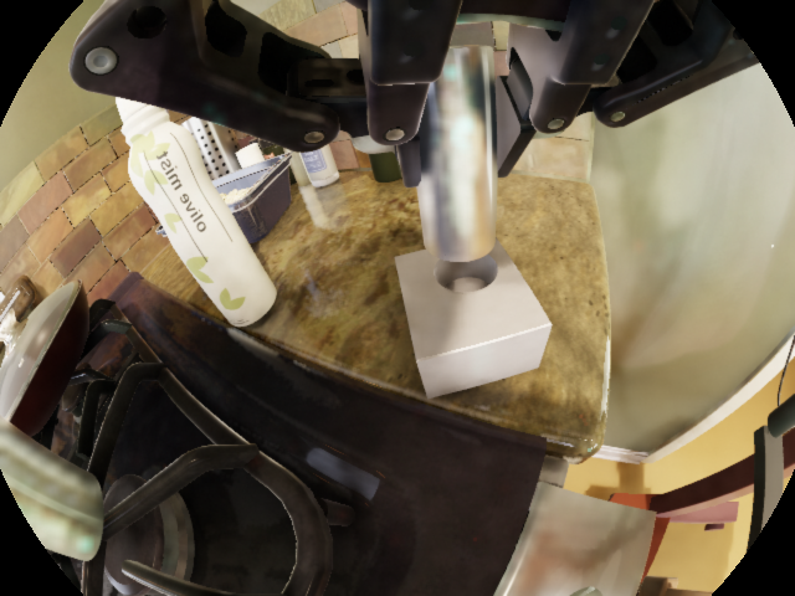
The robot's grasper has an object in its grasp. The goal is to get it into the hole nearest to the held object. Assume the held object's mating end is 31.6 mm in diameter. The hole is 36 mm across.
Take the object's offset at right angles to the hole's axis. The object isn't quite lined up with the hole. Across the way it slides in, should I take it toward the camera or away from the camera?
away
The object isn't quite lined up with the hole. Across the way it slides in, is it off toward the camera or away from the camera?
toward
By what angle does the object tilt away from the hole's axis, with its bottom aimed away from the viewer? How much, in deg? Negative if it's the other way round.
-1
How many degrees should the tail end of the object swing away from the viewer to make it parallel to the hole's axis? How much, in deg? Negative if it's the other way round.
-1
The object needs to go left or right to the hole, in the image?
Right
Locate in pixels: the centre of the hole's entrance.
(465, 268)
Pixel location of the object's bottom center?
(459, 240)
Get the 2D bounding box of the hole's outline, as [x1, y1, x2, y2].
[433, 249, 497, 292]
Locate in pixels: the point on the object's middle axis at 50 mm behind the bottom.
(452, 127)
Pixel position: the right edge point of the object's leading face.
(494, 239)
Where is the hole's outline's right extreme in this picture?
(497, 266)
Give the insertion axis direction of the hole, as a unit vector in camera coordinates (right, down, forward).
[0.21, 0.68, 0.70]
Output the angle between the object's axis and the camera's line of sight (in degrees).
55°
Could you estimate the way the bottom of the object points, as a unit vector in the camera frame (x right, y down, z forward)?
[0.16, 0.70, 0.70]
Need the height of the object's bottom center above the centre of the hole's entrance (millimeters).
32.4 mm
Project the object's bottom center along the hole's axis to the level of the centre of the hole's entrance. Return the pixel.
(463, 292)
